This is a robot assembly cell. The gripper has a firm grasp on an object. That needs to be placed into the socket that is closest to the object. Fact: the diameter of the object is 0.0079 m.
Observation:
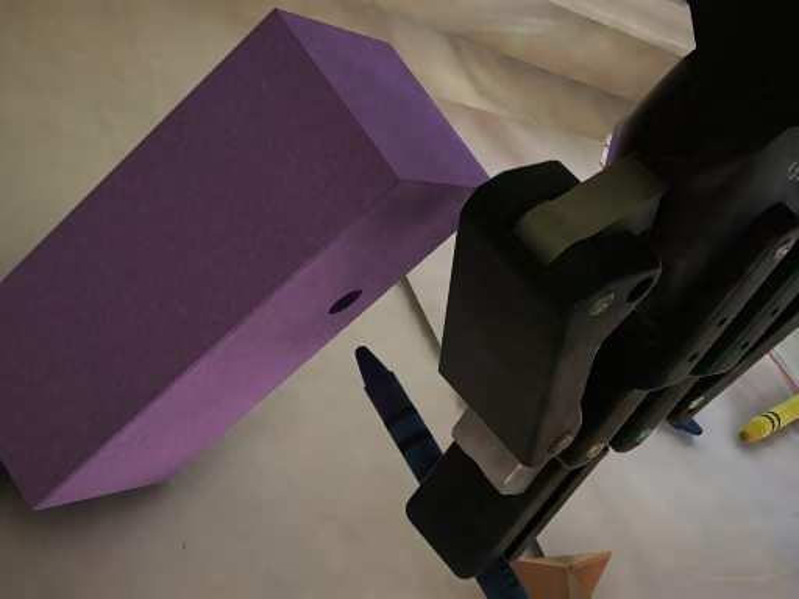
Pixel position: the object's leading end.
(358, 347)

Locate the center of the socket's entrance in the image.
(345, 302)

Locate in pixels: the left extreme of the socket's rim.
(328, 313)

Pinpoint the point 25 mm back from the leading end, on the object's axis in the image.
(414, 440)

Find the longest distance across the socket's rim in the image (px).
41

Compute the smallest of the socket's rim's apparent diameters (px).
11

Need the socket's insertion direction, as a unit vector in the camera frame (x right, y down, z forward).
[-0.56, -0.79, 0.25]

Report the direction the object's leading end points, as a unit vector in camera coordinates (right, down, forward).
[-0.50, -0.81, 0.31]

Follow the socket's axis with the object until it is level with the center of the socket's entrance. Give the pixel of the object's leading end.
(338, 318)

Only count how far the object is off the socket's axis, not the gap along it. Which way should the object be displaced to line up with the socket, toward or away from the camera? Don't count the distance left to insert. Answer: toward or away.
toward

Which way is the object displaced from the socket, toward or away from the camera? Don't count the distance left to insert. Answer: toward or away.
away

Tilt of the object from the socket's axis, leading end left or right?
Right

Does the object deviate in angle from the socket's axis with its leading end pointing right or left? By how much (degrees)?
4 degrees right

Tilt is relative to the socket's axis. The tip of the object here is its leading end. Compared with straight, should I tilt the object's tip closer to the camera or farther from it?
Closer to the camera.

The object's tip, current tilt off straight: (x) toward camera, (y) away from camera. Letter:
y
